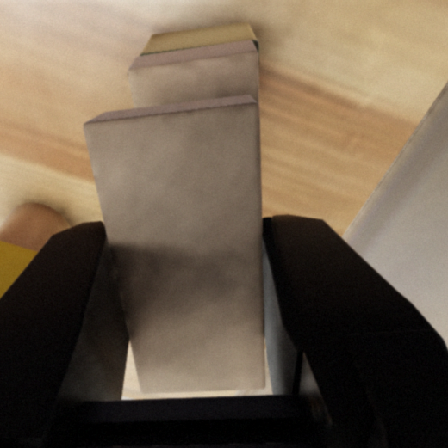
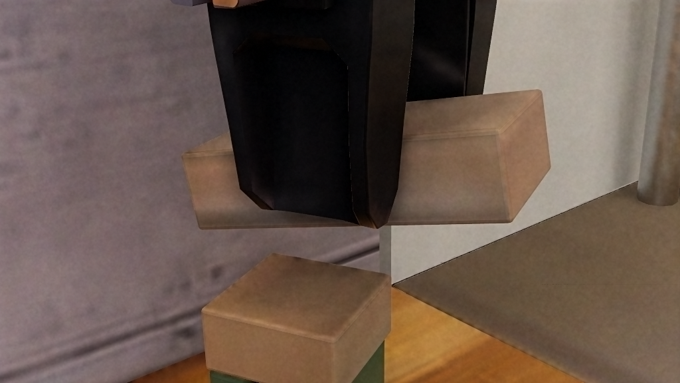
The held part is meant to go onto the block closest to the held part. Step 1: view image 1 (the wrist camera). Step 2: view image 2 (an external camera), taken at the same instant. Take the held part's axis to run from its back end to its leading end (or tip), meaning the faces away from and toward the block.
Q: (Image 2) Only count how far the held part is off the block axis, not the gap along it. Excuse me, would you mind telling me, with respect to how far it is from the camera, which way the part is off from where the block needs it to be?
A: Too near the camera
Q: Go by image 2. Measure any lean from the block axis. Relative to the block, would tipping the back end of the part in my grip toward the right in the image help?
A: Yes
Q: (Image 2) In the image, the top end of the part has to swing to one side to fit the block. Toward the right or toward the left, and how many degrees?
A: Toward the right, 9°
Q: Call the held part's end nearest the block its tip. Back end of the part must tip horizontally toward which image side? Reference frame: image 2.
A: Right
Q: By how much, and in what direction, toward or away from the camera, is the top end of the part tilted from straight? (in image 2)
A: 5° away from the camera
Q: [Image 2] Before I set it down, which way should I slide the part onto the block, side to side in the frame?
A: Left
